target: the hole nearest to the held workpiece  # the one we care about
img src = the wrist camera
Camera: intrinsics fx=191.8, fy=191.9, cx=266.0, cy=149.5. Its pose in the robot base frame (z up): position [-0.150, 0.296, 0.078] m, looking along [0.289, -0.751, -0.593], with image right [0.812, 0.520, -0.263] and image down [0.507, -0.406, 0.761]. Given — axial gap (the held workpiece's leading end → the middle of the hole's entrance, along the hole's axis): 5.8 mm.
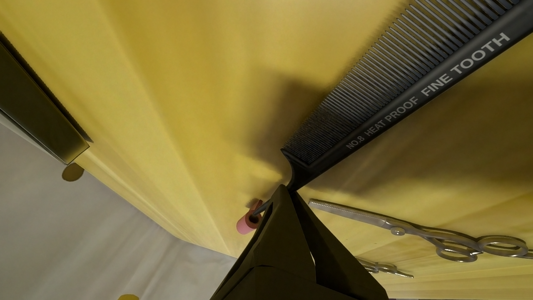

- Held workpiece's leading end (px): (253, 214)
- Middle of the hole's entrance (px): (253, 219)
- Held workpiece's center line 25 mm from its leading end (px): (264, 207)
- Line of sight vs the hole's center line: 20.7 deg
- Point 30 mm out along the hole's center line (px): (264, 211)
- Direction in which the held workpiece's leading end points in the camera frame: [-0.42, 0.50, 0.76]
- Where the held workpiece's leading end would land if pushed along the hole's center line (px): (252, 216)
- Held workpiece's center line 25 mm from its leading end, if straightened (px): (262, 207)

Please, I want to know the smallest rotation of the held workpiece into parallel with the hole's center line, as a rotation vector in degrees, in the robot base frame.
[2, 0, 4]

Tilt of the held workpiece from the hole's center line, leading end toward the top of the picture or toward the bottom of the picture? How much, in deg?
1.4 deg down

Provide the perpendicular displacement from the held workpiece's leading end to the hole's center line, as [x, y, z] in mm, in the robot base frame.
[2.5, 0.5, 2.1]

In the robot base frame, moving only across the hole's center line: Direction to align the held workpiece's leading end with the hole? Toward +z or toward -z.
+z

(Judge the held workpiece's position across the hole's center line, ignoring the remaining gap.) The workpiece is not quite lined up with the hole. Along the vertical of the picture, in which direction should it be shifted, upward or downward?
Downward

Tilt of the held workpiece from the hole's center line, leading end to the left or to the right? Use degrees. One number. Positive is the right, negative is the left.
-4.2

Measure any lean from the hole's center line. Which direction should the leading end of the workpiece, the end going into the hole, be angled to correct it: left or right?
right
